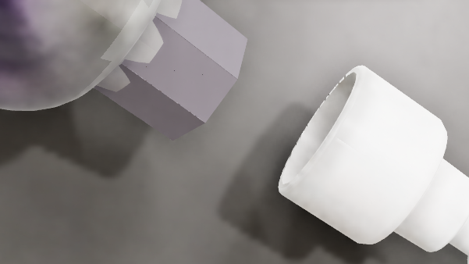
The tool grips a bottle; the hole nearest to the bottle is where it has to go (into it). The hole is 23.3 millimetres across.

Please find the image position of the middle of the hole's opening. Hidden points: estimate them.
[318, 128]
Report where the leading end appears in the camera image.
[202, 83]
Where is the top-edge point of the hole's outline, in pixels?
[354, 71]
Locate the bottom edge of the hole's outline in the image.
[282, 183]
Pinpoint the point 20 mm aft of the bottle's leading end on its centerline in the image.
[102, 10]
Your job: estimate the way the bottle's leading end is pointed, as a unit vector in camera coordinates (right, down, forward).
[0.69, 0.43, 0.58]
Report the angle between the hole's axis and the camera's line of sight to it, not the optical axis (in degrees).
81°
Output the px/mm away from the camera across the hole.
0.9
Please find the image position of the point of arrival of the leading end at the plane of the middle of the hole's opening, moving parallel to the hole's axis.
[309, 153]
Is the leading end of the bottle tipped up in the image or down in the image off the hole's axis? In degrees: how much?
down, 3°
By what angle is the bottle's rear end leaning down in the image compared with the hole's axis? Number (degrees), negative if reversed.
-3
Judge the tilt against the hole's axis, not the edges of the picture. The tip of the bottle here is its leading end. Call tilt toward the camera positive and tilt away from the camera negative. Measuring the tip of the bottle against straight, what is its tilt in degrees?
-21°
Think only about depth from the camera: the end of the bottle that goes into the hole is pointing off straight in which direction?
Away from the camera
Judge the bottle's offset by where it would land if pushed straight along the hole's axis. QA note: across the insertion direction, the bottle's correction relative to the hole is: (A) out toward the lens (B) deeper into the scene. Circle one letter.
B
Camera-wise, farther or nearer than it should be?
Nearer
